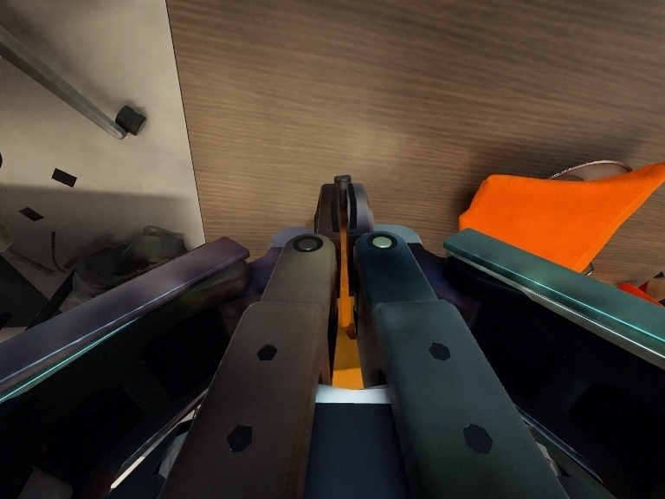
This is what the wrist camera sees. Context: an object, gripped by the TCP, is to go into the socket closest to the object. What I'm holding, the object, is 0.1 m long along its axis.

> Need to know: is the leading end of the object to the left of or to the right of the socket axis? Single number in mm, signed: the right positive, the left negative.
-7

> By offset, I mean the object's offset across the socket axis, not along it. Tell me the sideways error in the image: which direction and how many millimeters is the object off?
Left, 7 mm
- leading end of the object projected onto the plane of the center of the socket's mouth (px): (343, 332)
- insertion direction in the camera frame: [-0.05, 0.73, 0.68]
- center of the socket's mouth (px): (353, 330)

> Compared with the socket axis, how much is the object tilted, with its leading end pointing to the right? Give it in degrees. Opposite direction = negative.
5

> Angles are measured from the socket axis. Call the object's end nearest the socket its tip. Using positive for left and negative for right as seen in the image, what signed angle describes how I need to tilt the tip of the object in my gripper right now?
5°

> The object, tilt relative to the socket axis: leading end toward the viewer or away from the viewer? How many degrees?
away, 3 degrees

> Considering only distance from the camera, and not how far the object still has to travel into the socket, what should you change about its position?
Move it farther from the camera
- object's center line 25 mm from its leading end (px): (344, 299)
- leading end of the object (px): (344, 322)
